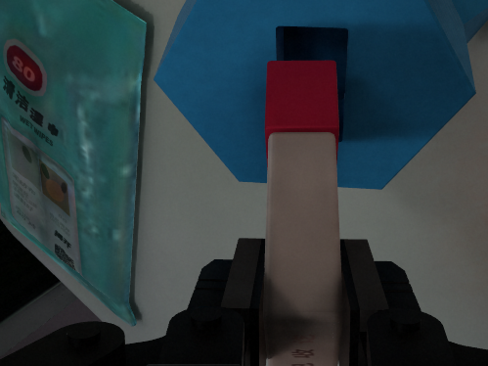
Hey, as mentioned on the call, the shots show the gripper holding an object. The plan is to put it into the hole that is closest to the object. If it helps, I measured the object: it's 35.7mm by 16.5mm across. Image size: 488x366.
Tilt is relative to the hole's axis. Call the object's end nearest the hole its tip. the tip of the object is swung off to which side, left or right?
left

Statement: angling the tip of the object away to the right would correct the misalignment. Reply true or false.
true

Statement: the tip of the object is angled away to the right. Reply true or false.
false

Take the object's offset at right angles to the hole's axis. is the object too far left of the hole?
yes

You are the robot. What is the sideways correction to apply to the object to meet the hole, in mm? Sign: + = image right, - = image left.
+1.9 mm

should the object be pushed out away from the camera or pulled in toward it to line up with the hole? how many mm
pulled in toward the camera, 1.7 mm

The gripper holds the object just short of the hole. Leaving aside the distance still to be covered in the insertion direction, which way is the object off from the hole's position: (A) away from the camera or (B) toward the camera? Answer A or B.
A

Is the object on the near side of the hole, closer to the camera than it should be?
No

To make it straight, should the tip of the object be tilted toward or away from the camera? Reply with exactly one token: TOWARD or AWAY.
AWAY

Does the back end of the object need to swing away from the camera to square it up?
No

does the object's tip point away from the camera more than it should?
no
